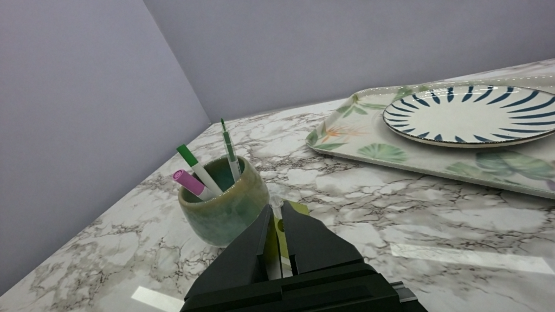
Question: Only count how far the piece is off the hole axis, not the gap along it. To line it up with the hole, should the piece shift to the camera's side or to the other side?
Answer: the camera's side
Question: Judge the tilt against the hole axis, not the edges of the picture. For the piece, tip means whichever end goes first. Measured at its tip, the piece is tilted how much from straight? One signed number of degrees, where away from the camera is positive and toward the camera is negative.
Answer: +13°
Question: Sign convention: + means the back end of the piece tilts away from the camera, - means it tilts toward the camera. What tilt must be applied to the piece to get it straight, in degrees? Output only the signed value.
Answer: +13
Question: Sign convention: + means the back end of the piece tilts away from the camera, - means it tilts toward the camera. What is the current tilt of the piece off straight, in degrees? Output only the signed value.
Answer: -13
